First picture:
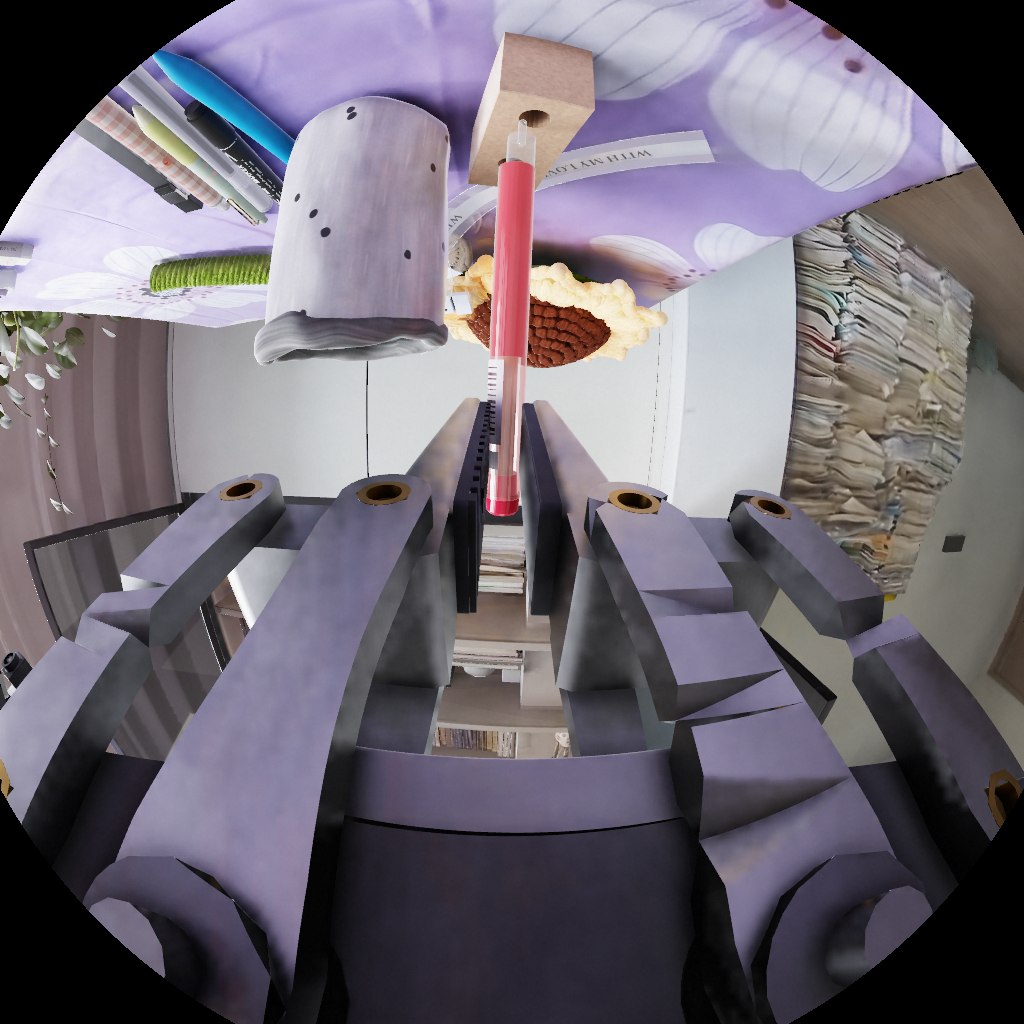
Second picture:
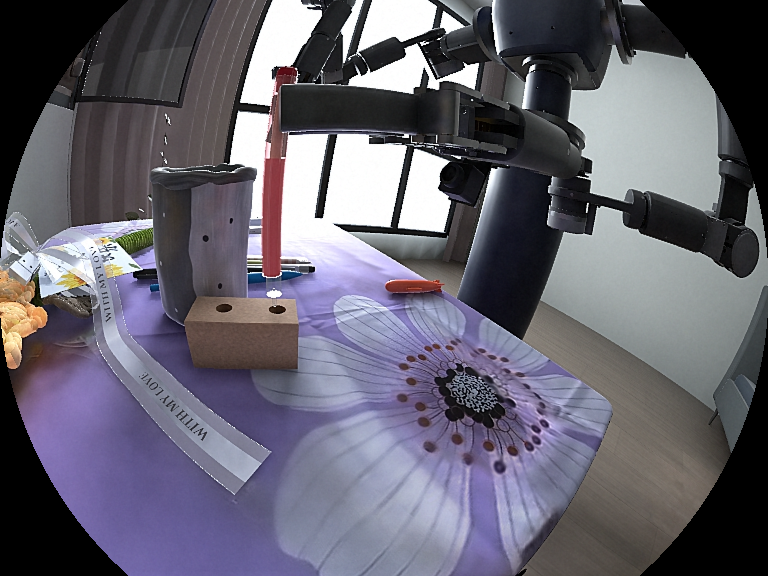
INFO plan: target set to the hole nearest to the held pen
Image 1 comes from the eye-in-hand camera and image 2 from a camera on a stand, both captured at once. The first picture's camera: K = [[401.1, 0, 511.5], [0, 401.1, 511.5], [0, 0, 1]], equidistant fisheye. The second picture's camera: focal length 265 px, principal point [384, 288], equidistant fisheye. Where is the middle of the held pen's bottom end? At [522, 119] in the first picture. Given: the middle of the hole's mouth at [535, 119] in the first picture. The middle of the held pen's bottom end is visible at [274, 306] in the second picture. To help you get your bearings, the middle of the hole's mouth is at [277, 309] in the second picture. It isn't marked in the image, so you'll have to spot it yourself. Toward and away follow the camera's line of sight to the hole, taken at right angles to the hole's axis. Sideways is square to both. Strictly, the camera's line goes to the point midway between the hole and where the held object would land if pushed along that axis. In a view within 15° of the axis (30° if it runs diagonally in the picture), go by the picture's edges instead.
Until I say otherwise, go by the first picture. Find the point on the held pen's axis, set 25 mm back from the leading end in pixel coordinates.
[519, 185]

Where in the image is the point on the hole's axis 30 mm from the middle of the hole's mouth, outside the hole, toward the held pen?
[532, 196]

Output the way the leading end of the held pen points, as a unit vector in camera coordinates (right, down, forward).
[0.04, -0.94, -0.34]

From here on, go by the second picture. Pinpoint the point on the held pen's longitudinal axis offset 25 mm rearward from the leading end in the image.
[273, 263]

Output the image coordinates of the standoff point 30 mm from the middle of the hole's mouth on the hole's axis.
[279, 256]

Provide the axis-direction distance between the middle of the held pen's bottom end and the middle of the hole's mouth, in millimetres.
0.1

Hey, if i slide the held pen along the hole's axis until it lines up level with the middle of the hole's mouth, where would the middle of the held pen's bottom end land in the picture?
[274, 306]

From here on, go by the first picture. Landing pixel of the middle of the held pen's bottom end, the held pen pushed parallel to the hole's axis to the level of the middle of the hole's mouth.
[522, 119]
